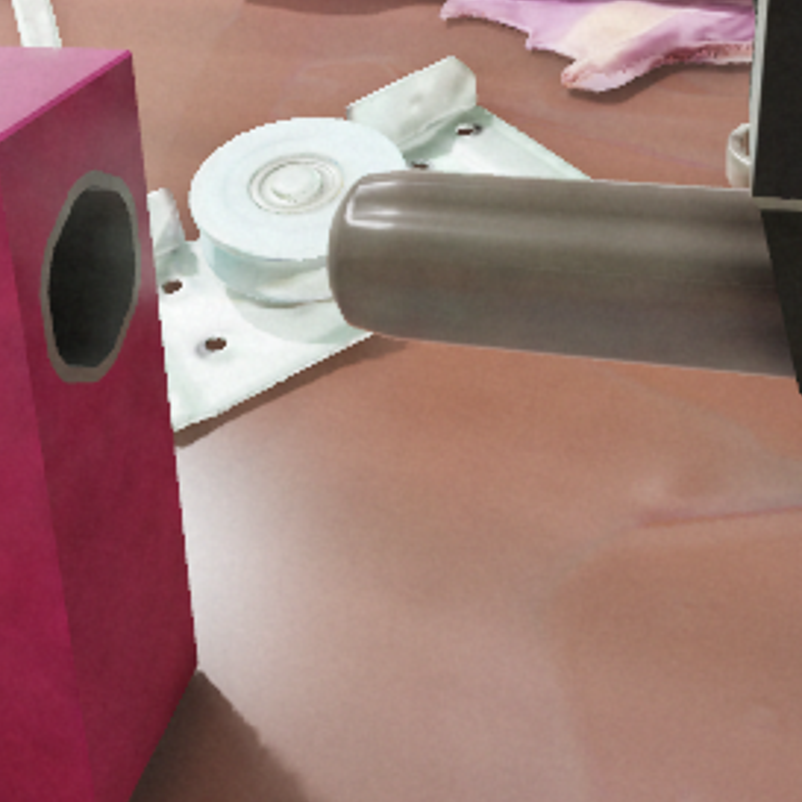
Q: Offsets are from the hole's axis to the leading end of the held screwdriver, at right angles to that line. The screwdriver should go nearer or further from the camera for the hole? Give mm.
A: Nearer, 13.7 mm.
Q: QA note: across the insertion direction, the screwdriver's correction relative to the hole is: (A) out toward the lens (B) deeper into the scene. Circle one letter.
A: A
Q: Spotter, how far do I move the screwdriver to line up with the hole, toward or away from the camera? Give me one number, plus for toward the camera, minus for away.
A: +13.7 mm
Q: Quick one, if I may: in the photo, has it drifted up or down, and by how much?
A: Up, 6.1 mm
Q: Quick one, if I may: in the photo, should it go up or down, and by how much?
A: Down, 6.1 mm
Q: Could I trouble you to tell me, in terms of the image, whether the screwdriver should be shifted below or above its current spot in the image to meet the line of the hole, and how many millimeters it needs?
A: Below, 6.1 mm
